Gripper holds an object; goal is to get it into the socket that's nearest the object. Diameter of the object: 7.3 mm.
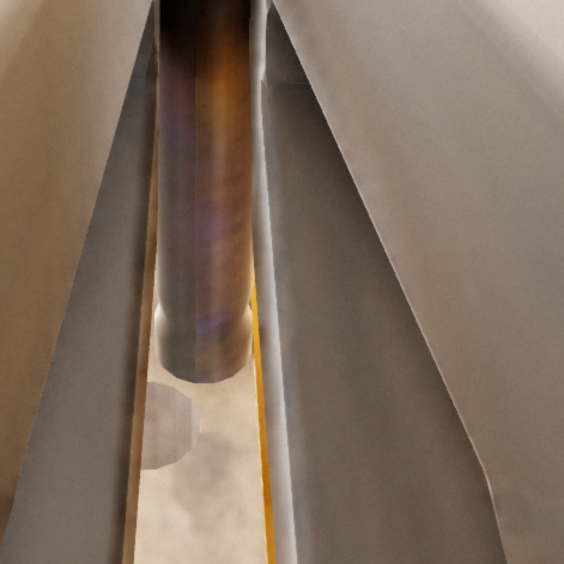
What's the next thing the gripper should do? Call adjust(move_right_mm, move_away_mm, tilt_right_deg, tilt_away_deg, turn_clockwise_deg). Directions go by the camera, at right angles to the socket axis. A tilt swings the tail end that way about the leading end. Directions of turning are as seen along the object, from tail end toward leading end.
adjust(-4.7, -2.8, 0, 3, 0)
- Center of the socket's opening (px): (143, 424)
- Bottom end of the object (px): (203, 351)
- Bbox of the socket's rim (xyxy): [86, 382, 200, 470]
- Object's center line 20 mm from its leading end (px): (204, 162)
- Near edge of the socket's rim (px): (144, 470)
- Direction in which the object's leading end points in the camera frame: [-0.10, 0.62, 0.78]
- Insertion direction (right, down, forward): [-0.09, 0.66, 0.75]
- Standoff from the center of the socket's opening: 5.3 mm
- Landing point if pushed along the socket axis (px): (203, 395)
